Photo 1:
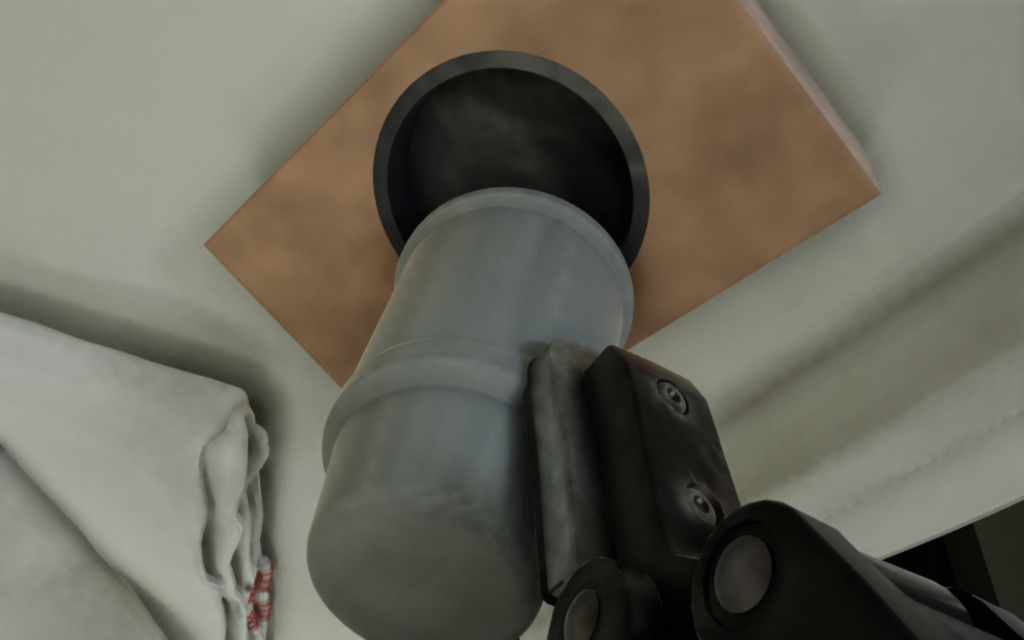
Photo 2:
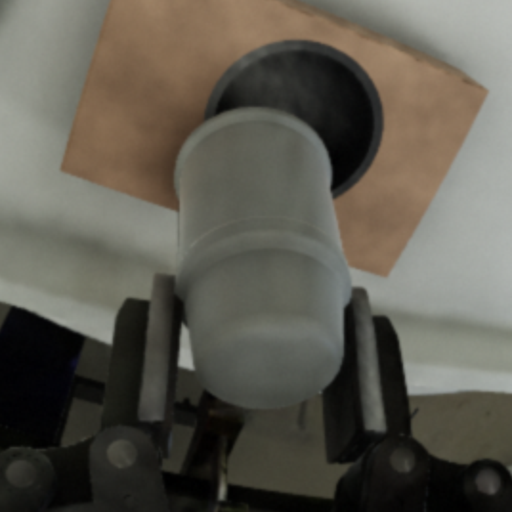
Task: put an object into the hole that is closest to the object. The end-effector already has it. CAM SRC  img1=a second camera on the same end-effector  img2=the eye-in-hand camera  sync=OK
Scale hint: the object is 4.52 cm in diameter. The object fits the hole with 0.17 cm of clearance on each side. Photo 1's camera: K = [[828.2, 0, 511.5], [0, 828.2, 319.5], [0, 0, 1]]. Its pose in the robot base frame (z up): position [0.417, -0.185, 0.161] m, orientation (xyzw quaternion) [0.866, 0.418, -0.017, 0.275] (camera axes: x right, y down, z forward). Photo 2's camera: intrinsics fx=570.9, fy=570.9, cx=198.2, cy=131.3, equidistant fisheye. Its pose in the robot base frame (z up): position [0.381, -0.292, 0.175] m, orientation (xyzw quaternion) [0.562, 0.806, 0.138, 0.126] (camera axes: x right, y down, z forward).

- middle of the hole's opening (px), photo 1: (505, 198)
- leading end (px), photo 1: (513, 297)
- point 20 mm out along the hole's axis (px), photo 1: (474, 237)
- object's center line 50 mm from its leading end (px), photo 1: (459, 470)
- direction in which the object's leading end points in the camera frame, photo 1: [0.15, -0.51, 0.85]
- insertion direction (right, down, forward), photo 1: [0.26, -0.46, 0.85]
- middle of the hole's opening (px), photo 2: (294, 129)
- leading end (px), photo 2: (252, 175)
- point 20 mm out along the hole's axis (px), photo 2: (303, 156)
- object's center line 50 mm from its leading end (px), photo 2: (263, 297)
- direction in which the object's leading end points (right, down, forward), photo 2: [0.03, -0.47, 0.88]
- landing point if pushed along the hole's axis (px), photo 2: (251, 163)
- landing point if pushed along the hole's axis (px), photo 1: (525, 277)
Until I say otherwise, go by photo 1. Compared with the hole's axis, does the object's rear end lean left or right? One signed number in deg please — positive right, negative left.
+6
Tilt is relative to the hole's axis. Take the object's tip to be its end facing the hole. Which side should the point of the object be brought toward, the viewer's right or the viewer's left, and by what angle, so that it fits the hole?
The viewer's right, 6°
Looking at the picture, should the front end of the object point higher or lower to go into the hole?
lower
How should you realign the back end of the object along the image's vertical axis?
Tilt it up
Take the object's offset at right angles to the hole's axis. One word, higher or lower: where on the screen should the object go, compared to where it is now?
higher
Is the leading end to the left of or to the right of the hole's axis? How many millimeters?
right, 4.0 mm
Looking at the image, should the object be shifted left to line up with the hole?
Yes
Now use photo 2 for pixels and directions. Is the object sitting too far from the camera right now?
Yes
